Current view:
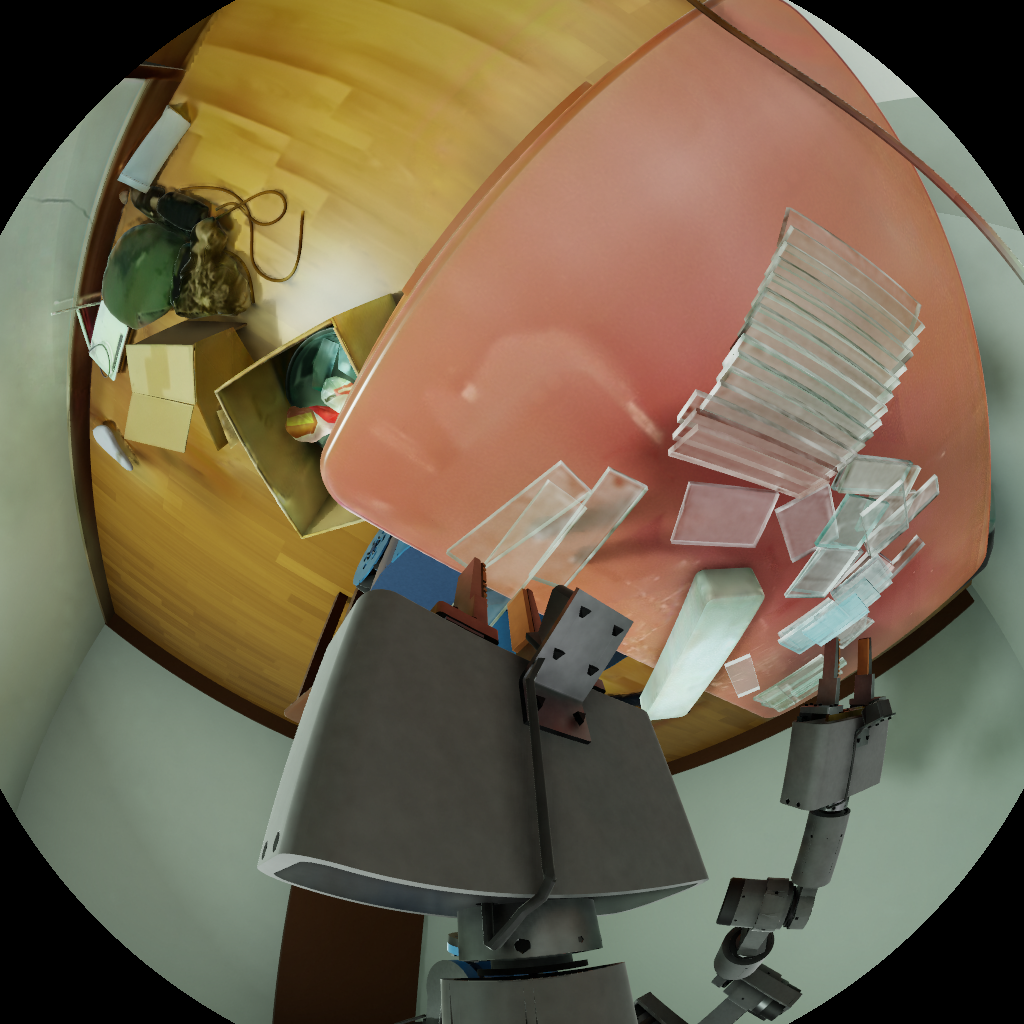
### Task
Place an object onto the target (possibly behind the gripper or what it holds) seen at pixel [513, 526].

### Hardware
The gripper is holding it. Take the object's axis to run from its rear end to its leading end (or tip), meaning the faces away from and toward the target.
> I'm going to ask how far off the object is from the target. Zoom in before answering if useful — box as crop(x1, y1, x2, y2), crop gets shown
crop(420, 380, 670, 630)
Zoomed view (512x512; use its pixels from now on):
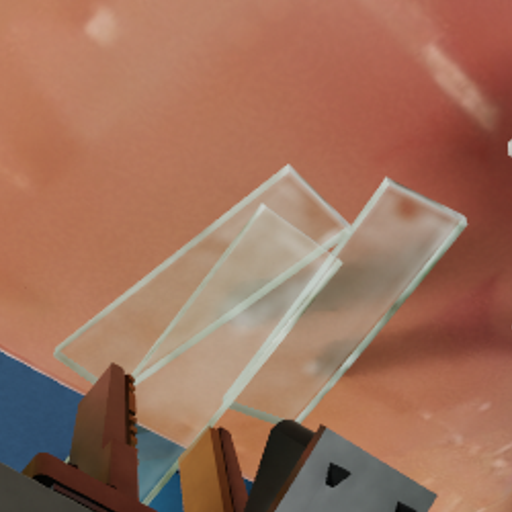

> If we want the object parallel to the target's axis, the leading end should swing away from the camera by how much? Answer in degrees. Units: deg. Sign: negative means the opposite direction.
-19

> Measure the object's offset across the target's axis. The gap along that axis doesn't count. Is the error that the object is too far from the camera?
Yes

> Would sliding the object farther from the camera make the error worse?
Yes

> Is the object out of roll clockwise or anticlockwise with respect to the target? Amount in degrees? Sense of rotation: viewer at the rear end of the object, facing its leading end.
7° anticlockwise

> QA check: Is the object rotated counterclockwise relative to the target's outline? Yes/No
Yes
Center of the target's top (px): (192, 299)
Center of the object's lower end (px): (191, 371)
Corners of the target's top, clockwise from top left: (51, 355), (289, 170), (354, 232), (116, 400)
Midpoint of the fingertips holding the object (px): (155, 419)
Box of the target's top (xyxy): [51, 170, 354, 400]
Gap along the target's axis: 20 mm
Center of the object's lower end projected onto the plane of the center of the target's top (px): (194, 321)
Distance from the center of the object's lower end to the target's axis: 8 mm
